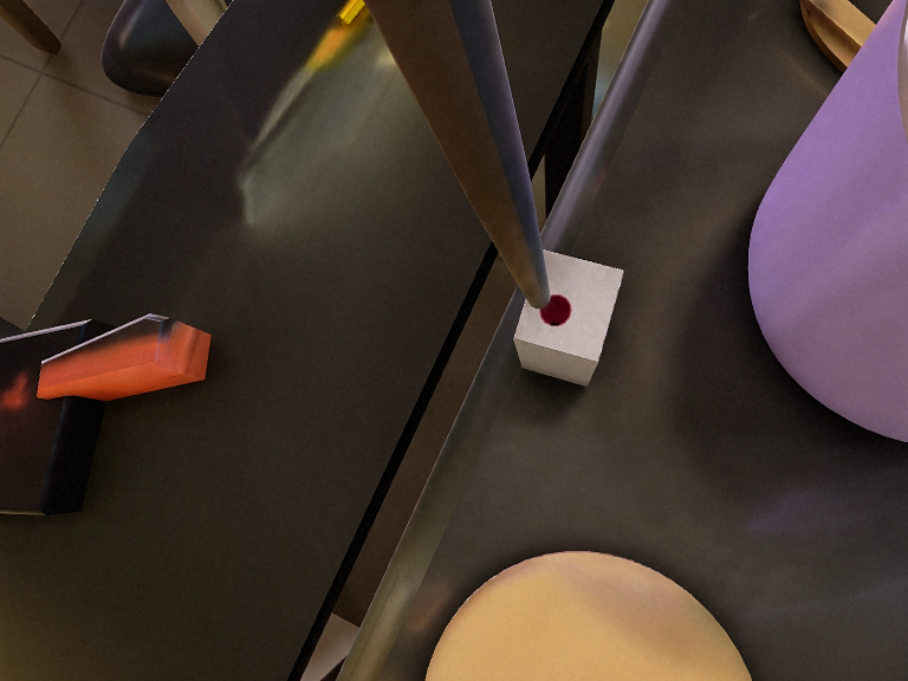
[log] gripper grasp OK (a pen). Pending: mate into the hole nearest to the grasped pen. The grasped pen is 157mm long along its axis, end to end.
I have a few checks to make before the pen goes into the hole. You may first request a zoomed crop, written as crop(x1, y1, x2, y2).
crop(480, 230, 630, 380)
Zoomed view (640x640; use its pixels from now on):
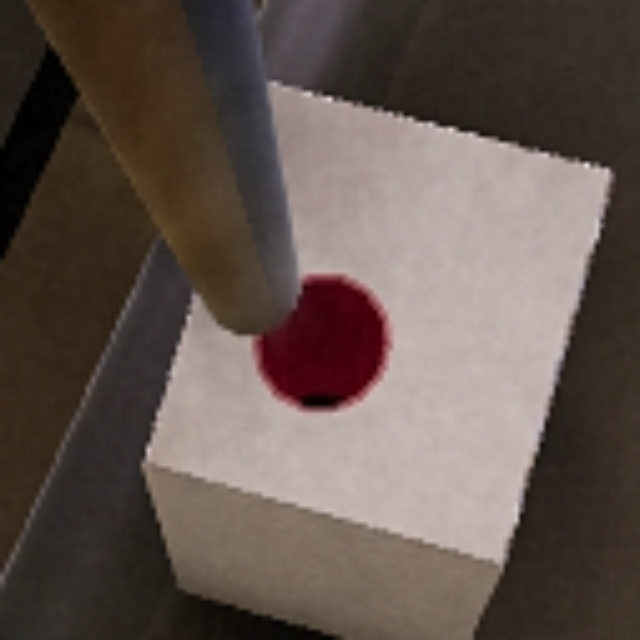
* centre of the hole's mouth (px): x=322, y=343
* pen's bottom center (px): x=254, y=291
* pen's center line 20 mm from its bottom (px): x=201, y=148
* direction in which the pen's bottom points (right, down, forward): [0.21, 0.17, 0.96]
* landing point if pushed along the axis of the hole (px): x=262, y=410
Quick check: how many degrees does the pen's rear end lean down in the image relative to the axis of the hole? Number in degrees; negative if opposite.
0.1
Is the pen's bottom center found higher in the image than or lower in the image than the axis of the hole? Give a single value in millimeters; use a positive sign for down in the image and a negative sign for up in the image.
3.2
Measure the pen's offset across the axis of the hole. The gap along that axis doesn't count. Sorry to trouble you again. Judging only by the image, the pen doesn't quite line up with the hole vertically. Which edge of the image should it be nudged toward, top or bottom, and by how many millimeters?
Top, 3.2 mm
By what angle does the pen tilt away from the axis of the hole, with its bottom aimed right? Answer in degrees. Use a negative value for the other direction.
3.9
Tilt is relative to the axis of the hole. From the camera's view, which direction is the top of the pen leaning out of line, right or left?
Left
